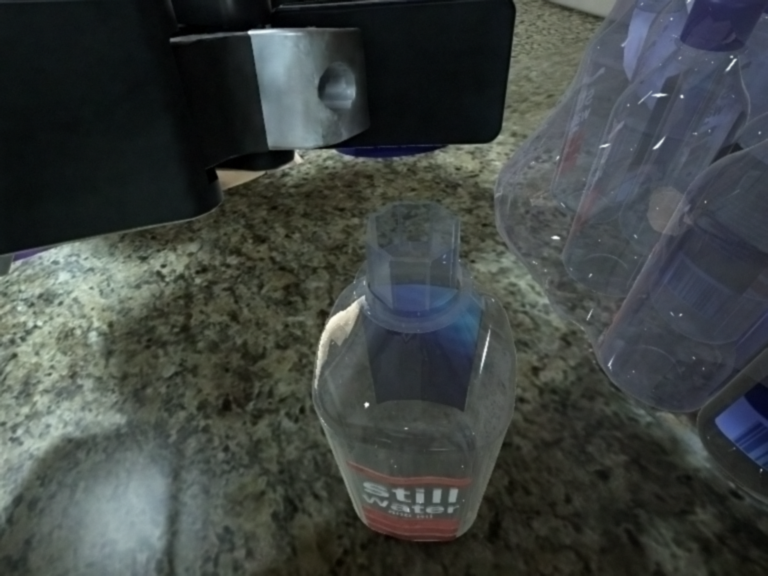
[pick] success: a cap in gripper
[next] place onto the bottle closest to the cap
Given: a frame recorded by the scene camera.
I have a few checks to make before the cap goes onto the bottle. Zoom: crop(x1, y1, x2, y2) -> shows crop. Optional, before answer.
crop(280, 40, 560, 320)
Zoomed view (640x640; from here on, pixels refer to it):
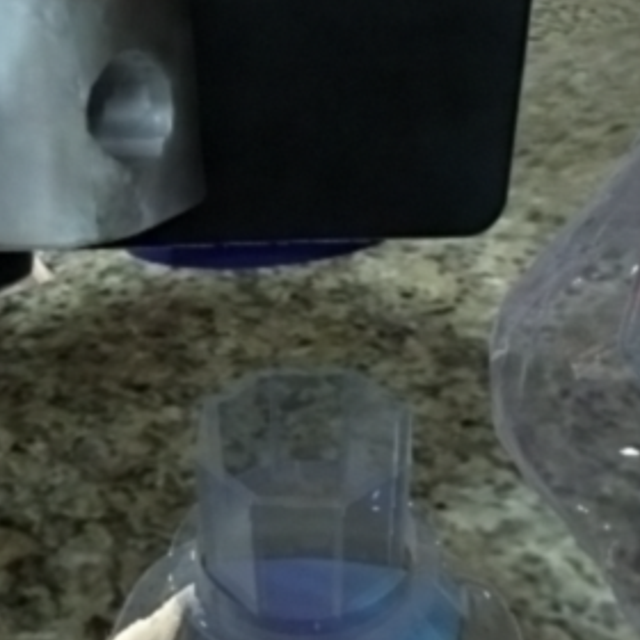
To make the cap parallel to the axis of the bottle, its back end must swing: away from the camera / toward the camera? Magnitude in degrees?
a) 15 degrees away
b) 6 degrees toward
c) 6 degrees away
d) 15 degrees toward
d
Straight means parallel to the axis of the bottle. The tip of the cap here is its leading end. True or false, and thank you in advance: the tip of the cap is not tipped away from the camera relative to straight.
True
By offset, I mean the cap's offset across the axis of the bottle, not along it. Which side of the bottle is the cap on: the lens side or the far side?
the far side
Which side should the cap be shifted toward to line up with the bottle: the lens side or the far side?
the lens side
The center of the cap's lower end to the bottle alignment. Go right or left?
Right
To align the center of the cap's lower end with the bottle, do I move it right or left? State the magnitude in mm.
Right, 3.5 mm
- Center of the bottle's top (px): [304, 430]
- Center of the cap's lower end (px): [263, 224]
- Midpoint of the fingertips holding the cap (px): [479, 48]
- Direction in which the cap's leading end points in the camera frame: [0.08, 0.83, 0.55]
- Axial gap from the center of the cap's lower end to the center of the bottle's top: 17.7 mm
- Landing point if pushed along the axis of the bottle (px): [270, 370]
